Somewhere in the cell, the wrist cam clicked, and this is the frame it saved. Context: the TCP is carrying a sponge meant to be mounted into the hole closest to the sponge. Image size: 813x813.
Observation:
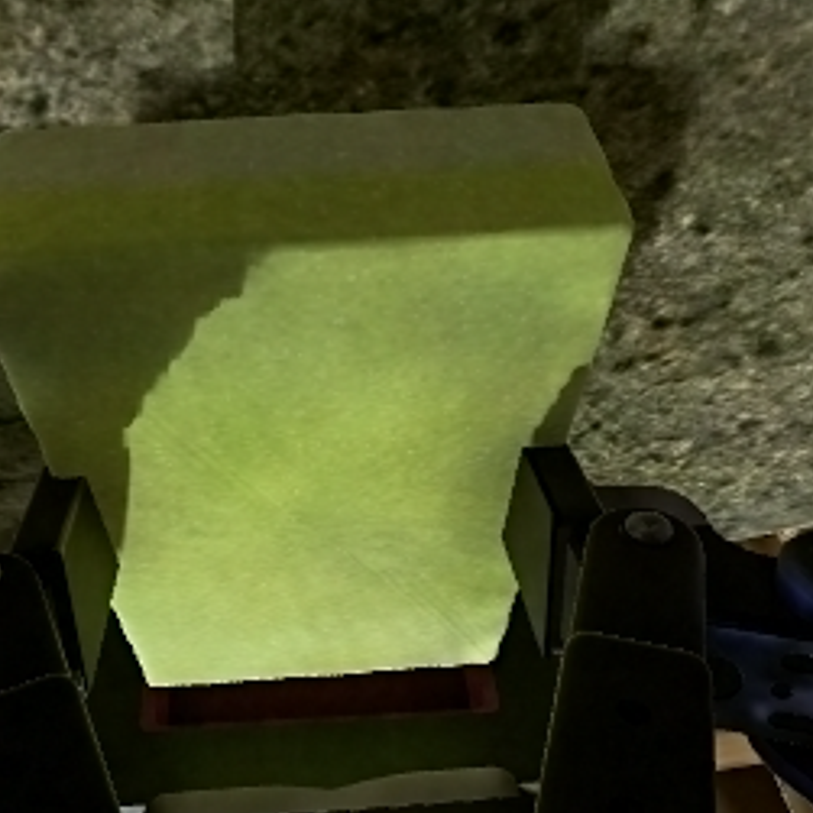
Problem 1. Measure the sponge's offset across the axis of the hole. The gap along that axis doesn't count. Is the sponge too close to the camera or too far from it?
Too close

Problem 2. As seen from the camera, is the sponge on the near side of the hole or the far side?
near

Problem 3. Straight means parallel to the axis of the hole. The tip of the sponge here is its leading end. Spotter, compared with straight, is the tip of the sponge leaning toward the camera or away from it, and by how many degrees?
Away from the camera, 8°
